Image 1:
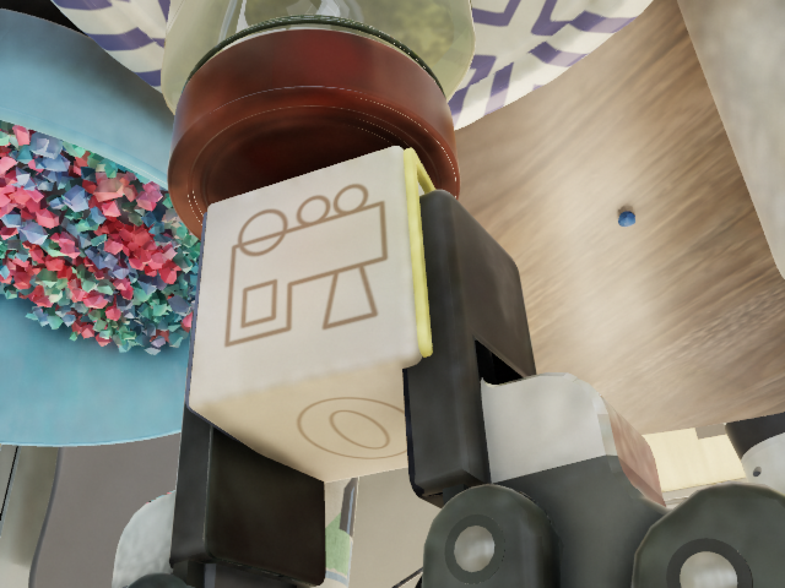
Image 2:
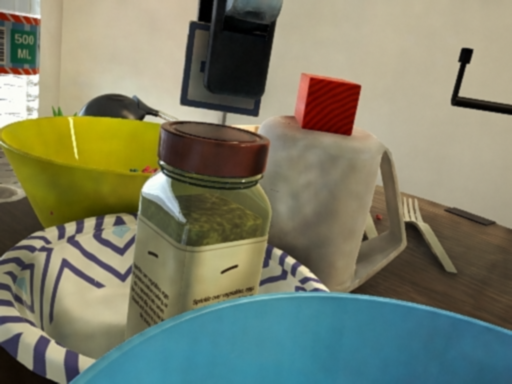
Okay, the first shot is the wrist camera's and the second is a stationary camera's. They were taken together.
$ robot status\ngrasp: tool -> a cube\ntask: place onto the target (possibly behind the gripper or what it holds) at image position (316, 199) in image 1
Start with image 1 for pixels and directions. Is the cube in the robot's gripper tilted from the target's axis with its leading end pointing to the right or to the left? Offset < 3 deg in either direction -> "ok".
ok
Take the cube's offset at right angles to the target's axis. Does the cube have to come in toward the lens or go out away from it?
out
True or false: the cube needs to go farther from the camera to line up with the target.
True
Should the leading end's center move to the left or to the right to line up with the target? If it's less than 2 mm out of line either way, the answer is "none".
left
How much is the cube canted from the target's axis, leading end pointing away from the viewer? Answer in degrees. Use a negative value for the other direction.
0
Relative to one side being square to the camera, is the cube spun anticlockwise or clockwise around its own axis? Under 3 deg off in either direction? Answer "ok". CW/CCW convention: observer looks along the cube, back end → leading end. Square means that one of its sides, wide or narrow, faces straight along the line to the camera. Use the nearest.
anticlockwise
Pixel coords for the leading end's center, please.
(350, 236)
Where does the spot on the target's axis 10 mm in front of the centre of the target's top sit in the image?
(315, 252)
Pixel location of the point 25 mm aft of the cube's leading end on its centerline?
(354, 394)
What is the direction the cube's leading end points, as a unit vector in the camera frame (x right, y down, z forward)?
[-0.05, -0.84, 0.55]
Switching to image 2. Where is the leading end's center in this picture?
(218, 107)
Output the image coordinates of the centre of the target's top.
(216, 131)
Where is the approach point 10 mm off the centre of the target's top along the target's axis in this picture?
(219, 106)
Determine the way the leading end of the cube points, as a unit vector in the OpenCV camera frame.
[-0.16, 0.95, 0.27]
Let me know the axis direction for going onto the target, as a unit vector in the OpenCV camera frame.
[-0.15, 0.95, 0.28]
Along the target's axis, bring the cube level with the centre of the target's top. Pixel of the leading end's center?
(215, 129)
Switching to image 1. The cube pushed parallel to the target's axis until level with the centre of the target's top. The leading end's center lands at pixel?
(349, 188)
